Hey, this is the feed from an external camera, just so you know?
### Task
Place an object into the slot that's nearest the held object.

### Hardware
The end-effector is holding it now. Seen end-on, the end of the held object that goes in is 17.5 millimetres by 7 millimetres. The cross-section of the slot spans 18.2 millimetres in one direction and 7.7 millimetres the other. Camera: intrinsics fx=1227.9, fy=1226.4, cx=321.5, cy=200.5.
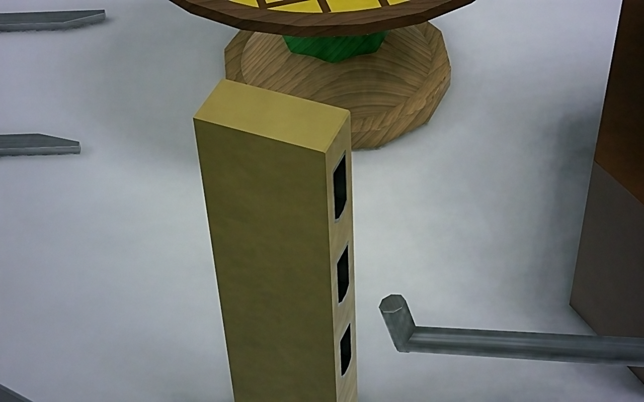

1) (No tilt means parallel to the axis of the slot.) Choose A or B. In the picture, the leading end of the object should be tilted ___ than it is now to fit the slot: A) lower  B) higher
B

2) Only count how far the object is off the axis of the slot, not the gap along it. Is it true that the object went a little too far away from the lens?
Yes

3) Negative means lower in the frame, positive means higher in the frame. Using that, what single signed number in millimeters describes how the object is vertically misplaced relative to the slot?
-9 mm

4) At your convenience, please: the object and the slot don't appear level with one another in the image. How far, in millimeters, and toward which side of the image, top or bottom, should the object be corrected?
Toward the top, 9 mm

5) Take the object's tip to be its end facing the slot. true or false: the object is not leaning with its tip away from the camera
false
